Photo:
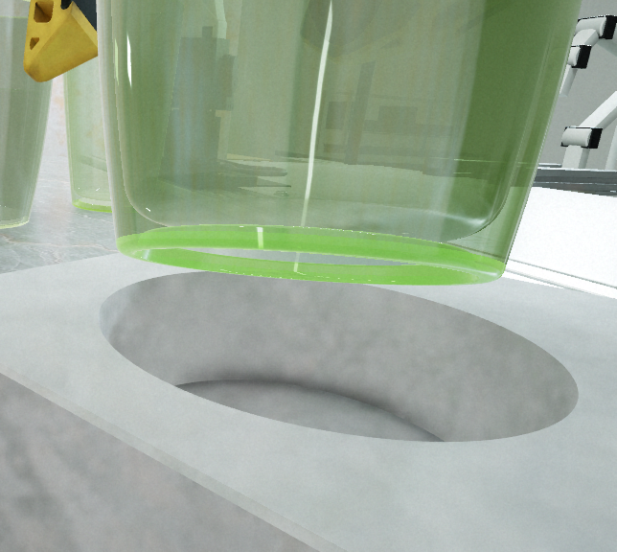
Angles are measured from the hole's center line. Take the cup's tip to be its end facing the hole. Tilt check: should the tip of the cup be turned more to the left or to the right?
left

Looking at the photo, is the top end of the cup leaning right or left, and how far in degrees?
Left, 4°

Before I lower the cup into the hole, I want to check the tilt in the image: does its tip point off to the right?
Yes

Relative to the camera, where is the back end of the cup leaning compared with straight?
Away from the camera

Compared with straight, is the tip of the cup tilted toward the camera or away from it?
The tip is tilted 17° toward the camera.

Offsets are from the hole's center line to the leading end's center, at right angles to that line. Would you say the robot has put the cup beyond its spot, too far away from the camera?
Yes

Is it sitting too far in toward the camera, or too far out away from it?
Too far out away from it

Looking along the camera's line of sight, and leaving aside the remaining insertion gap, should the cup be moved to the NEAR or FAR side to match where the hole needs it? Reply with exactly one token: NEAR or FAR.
NEAR

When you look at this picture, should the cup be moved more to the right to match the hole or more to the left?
right

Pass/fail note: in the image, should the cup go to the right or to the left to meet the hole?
To the right
